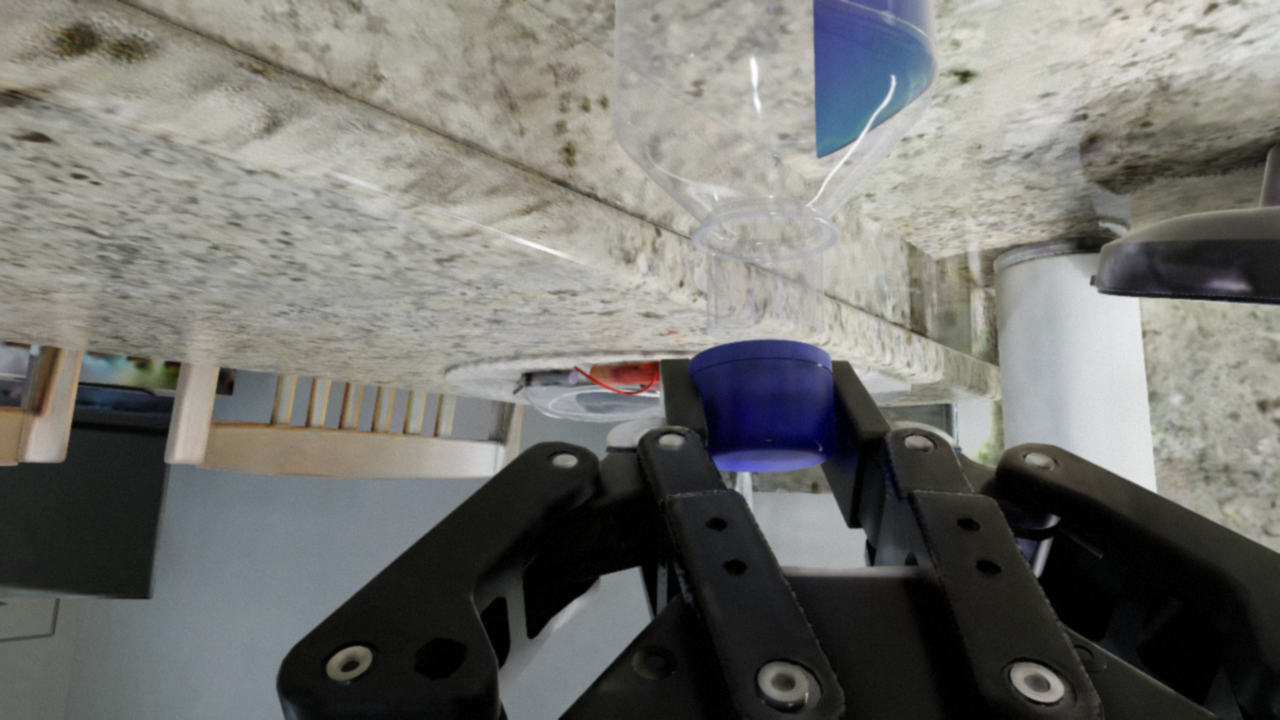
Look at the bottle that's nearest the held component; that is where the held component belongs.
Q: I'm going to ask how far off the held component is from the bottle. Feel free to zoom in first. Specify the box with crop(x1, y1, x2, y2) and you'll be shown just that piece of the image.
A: crop(650, 290, 850, 490)
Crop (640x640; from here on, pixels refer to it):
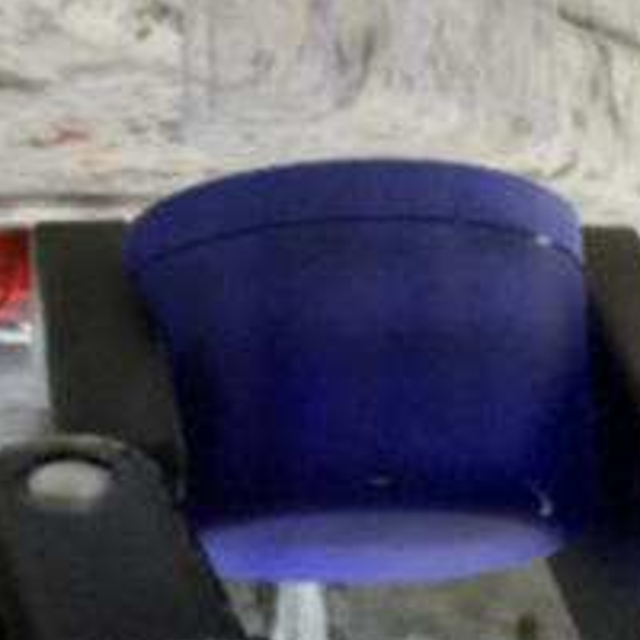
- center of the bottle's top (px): (367, 132)
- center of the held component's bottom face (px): (346, 235)
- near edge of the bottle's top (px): (368, 90)
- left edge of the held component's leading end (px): (122, 245)
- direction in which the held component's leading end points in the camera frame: [0.00, -0.95, 0.33]
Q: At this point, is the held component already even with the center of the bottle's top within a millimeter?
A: no
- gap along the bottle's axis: 6.3 mm
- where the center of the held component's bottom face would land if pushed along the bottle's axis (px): (346, 146)
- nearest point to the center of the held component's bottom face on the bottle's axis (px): (368, 223)
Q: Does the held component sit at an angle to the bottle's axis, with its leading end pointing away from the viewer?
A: yes
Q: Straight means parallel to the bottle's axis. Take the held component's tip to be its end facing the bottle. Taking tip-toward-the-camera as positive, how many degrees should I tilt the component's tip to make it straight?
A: 9 degrees
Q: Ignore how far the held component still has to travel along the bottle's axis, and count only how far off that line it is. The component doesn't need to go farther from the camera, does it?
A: No, it doesn't.
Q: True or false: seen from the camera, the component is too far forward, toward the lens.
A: False
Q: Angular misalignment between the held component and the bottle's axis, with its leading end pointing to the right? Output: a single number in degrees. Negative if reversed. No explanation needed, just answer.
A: -3
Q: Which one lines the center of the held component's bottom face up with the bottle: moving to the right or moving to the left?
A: right
